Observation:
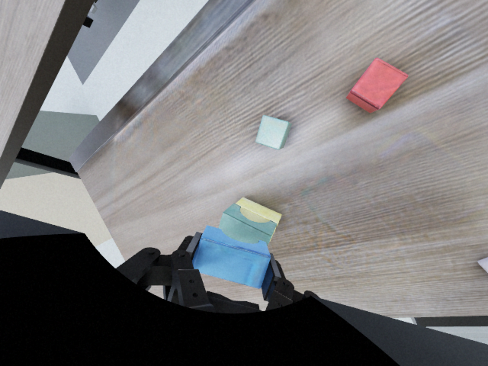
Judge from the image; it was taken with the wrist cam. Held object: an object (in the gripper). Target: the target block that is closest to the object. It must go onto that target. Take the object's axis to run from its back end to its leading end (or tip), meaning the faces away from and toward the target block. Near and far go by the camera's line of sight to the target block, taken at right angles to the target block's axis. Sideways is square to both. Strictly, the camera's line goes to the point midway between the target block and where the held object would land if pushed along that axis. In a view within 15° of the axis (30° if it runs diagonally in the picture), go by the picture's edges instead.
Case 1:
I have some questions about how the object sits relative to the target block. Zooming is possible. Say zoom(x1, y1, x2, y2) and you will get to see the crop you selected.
zoom(180, 180, 310, 310)
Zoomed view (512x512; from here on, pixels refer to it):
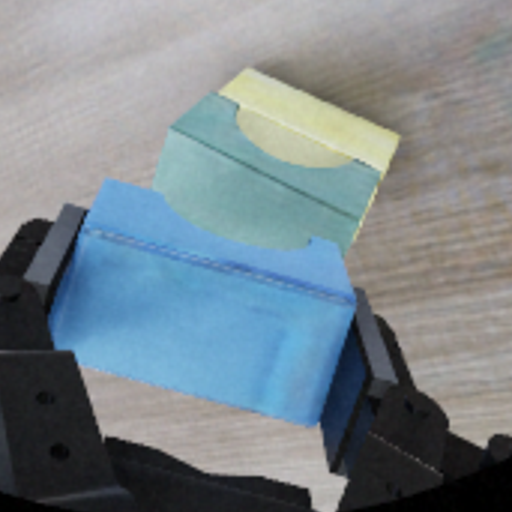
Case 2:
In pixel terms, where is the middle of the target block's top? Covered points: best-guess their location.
(244, 212)
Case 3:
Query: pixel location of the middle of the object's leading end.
(205, 265)
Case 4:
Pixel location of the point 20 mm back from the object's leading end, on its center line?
(204, 305)
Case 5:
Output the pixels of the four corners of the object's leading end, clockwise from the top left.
(105, 176), (337, 242), (301, 352), (70, 289)
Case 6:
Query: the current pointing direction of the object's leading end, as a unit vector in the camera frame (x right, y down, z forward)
[-0.05, -0.08, 1.00]
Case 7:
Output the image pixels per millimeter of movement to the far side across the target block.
2.8
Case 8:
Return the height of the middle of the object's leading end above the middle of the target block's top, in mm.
27 mm
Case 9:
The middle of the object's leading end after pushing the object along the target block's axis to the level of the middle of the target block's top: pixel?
(245, 212)
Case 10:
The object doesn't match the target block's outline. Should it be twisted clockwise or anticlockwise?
clockwise
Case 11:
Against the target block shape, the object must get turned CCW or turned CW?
CW
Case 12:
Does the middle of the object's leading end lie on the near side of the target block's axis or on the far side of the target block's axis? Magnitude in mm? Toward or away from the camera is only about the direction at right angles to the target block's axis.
0 mm
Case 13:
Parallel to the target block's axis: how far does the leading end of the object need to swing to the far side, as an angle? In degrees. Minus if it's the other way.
-23
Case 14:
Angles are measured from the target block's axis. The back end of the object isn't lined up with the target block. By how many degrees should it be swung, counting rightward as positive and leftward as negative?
-15°
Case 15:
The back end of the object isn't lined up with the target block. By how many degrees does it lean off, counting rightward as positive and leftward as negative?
+15°
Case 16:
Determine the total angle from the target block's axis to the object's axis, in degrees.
27°
